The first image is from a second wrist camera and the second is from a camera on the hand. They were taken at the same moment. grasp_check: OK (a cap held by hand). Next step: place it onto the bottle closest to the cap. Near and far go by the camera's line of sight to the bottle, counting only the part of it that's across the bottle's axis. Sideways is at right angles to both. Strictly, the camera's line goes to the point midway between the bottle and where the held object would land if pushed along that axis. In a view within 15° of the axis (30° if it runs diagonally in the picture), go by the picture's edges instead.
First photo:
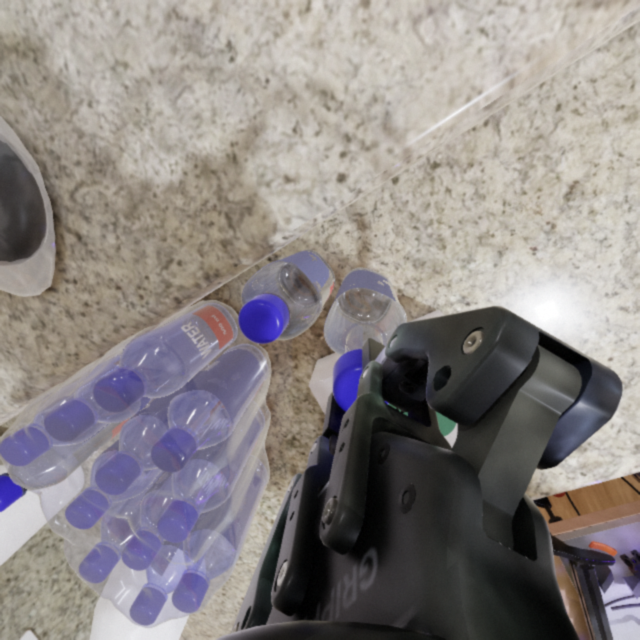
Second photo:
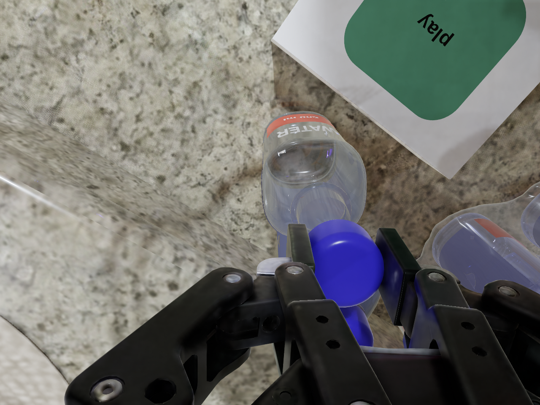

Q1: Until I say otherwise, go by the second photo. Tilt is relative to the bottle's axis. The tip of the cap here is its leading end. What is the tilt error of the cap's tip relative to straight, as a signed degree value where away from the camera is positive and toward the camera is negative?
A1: +6°
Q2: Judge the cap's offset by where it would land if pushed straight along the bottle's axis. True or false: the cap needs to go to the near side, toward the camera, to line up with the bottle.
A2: True
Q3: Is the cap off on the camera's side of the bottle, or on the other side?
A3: the other side
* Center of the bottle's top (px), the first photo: [364, 351]
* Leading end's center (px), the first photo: [360, 373]
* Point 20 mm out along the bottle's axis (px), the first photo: [363, 364]
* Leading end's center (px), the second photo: [337, 254]
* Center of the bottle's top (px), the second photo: [324, 221]
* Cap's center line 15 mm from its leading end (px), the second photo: [343, 269]
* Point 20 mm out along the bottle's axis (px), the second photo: [330, 239]
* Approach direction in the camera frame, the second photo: [-0.01, -0.35, 0.94]
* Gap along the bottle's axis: 31.0 mm
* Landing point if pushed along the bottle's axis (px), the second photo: [326, 224]
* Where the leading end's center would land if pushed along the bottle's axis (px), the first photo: [361, 351]
